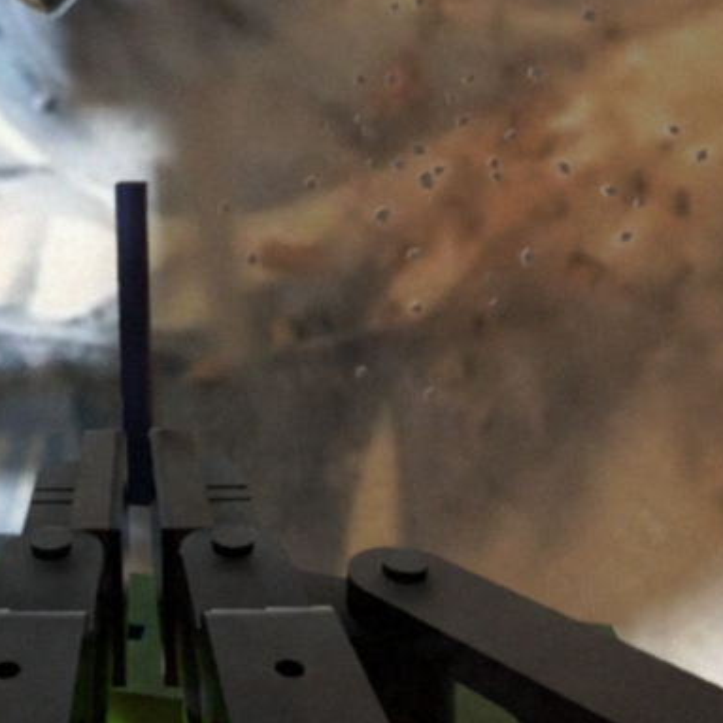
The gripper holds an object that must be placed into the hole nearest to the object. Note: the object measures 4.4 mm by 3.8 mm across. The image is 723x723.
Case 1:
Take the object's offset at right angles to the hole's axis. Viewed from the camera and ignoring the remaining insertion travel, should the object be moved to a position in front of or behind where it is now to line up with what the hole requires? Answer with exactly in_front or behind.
behind

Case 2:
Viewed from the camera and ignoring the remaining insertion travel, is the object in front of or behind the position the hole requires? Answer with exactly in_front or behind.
in_front

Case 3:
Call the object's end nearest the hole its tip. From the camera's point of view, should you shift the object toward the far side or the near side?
The far side

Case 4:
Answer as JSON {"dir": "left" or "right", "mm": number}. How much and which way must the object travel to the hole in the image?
{"dir": "left", "mm": 2}

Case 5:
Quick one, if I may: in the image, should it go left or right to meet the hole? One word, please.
left

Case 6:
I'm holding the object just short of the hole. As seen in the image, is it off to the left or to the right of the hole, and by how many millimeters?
To the right, 2 mm
